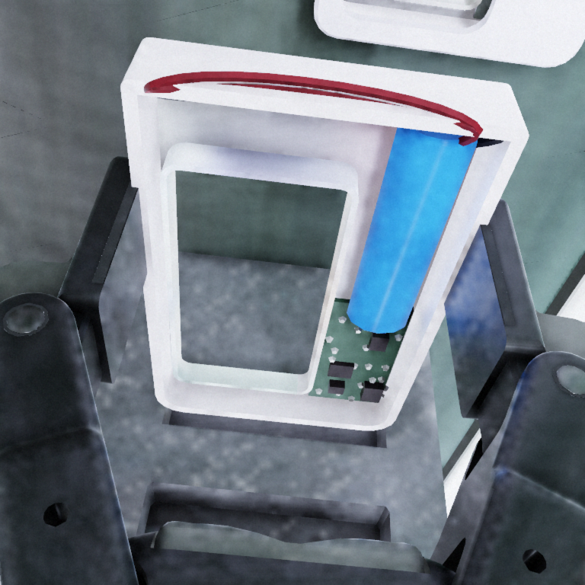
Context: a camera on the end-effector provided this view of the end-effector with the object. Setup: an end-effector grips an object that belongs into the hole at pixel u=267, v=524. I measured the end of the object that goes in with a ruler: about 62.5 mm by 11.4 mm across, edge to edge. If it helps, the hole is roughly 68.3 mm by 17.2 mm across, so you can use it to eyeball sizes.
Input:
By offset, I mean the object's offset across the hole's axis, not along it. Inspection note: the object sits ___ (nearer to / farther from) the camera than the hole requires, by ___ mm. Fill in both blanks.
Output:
Farther from, 24 mm
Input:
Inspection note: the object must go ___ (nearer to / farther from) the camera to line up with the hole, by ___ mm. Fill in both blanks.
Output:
Nearer to, 24 mm
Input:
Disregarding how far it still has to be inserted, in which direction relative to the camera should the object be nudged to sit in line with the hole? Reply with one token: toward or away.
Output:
toward
